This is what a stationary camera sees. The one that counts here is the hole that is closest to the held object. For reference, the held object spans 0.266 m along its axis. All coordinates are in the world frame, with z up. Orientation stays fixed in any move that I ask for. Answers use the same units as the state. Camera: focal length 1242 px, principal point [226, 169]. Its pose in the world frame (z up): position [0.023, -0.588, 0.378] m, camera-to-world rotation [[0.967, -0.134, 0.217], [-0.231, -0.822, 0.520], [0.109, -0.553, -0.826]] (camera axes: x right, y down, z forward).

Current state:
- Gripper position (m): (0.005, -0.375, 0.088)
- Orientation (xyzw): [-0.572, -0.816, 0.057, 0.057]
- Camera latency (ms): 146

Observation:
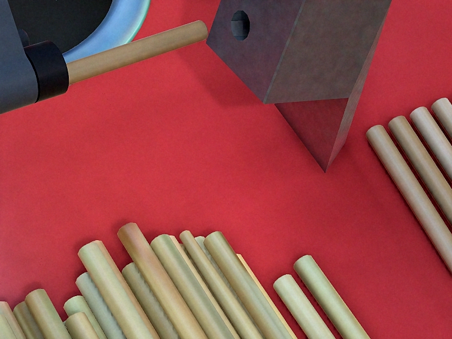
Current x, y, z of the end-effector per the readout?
(0.005, -0.375, 0.088)

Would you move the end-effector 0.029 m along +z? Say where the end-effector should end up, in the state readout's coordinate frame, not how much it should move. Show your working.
Now at (0.005, -0.375, 0.088)
Move by (0.000, 0.000, 0.029)
x: 0.005 + 0.000 = 0.005
y: -0.375 + 0.000 = -0.375
z: 0.088 + 0.029 = 0.117
Final answer: (0.005, -0.375, 0.117)

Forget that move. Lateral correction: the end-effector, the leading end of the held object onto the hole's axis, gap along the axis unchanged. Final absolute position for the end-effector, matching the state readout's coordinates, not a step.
(0.009, -0.380, 0.095)
